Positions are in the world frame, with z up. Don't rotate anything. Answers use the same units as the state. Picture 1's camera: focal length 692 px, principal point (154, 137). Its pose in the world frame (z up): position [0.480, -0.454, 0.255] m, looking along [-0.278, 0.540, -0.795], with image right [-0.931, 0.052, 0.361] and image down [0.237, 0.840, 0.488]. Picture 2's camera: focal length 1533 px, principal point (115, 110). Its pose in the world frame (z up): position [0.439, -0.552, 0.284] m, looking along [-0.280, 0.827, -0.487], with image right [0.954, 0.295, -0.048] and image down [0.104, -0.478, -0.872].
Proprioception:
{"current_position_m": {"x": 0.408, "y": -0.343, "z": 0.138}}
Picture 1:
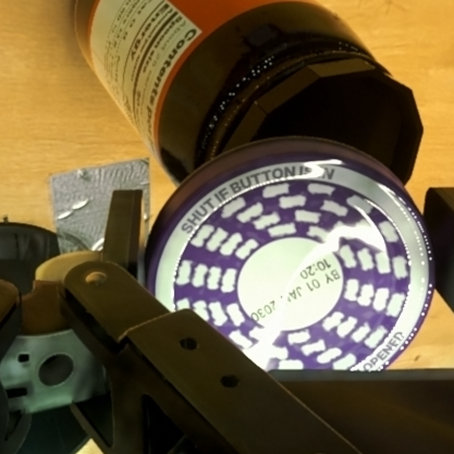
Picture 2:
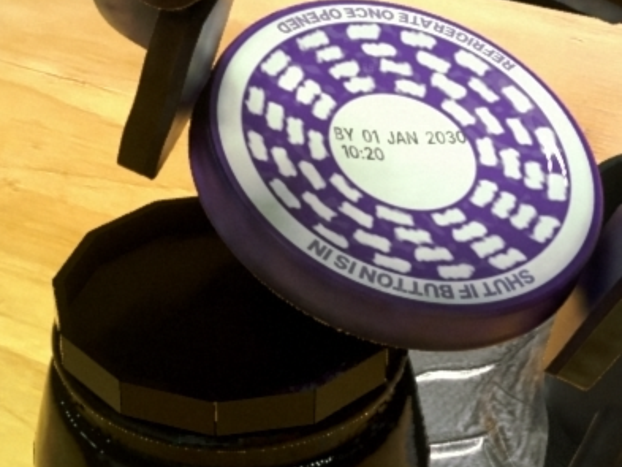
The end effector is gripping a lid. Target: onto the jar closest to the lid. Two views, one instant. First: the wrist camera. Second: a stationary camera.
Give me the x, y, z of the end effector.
{"x": 0.408, "y": -0.343, "z": 0.138}
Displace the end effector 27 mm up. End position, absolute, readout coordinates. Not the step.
{"x": 0.408, "y": -0.343, "z": 0.165}
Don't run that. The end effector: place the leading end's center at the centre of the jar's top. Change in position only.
{"x": -0.025, "y": -0.007, "z": -0.021}
